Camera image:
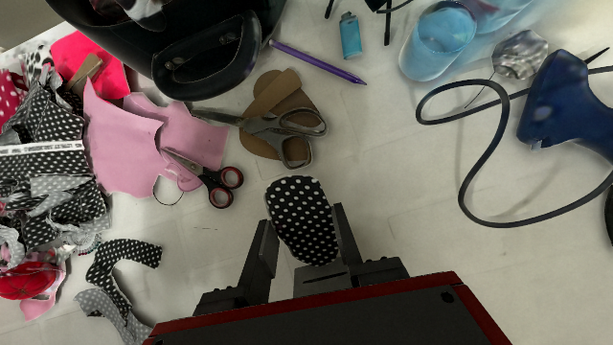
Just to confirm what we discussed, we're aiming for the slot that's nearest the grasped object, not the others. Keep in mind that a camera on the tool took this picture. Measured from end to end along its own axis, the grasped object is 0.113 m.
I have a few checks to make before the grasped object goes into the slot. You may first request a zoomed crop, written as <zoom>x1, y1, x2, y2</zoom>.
<zoom>260, 120, 460, 320</zoom>
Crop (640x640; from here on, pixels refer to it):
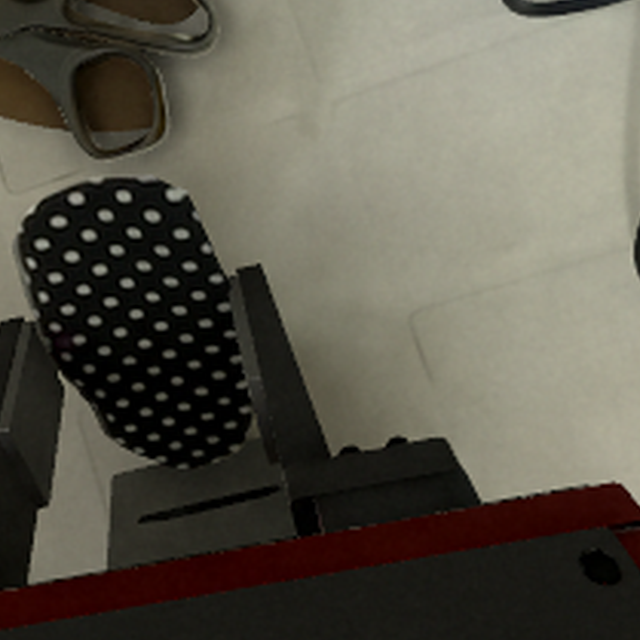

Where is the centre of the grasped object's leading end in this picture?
(199, 466)

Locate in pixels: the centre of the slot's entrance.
(208, 505)

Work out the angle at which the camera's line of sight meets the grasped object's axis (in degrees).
34 degrees

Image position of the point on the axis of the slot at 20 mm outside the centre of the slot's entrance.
(187, 463)

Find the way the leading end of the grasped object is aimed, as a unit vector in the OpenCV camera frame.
[0.27, 0.81, 0.52]

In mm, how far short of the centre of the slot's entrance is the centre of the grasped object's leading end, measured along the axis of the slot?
10.2 mm

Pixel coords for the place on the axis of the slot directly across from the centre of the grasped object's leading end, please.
(197, 484)

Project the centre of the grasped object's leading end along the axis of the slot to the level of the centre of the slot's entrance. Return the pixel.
(208, 486)

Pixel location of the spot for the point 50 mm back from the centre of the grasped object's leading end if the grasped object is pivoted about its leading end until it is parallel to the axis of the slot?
(144, 351)

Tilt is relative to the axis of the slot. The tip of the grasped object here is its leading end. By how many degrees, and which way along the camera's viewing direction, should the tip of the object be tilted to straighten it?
7° toward the camera

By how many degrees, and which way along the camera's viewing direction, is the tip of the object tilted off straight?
7° away from the camera

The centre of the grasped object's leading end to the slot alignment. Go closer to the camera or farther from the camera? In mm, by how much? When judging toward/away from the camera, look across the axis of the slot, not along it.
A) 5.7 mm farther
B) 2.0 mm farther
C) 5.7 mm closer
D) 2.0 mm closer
C

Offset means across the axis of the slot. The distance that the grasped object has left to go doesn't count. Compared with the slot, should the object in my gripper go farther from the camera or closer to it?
It should go closer to the camera.

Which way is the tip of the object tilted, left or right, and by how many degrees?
Left, 2 degrees

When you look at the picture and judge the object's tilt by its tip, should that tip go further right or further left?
The tip should go further right.

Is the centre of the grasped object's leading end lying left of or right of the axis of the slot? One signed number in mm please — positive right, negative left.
2.8

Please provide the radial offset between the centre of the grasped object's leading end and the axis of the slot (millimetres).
6.3 mm
